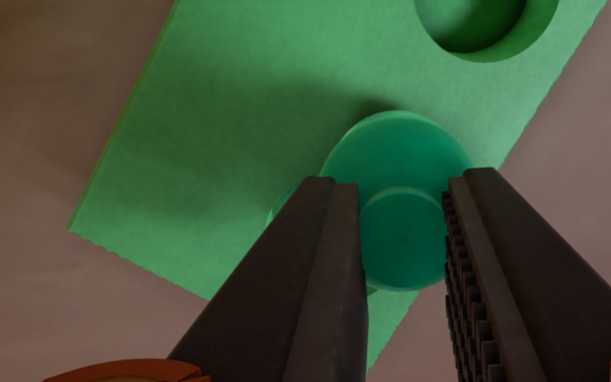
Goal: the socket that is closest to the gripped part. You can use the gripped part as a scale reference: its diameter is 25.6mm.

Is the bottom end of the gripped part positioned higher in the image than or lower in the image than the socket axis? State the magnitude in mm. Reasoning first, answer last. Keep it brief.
Leading end at [397, 178], socket at [333, 240]
Gap along the axis ≈ 10.4 mm
Pushed straight in, it lands at [392, 167]
Its miss has a component of 72.6 px up in the image
Scale that way ≈ 5.17 px/mm
Offset = 72.6 / 5.17 = 14.0 mm
Answer: Higher, 14.0 mm

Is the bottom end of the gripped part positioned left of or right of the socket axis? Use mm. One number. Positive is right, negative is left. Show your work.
Leading end at [397, 178], socket at [333, 240]
Gap along the axis ≈ 10.4 mm
Pushed straight in, it lands at [392, 167]
Its miss has a component of 60.0 px right
Scale that way ≈ 5.28 px/mm
Offset = 60.0 / 5.28 = 11.4 mm
Answer: 11.4

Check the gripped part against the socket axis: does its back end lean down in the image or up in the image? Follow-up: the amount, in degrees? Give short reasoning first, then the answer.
Leading end at [397, 178]
30 mm back along its center line: [401, 220]
If it were straight, that would be at [414, 224]
The difference has a component of 3.6 px up in the image
At about 6.91 px/mm, that's 3.6 / 6.91 = 0.5 mm
Its back end leans asin(0.5 / 30) = 1° that way, so its leading end points down in the image
Answer: Up, 1°

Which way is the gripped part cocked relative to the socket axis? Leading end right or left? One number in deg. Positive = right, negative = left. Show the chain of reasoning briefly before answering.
Leading end at [397, 178]
30 mm back along its center line: [401, 220]
If it were straight, that would be at [414, 224]
The difference has a component of 13.9 px left
At about 7.09 px/mm, that's 13.9 / 7.09 = 2.0 mm
Its back end leans asin(2.0 / 30) = 4° that way, so its leading end points right
Answer: 4

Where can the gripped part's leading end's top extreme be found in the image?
[396, 109]

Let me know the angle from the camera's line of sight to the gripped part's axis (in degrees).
11°

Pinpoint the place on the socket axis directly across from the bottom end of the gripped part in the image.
[334, 257]
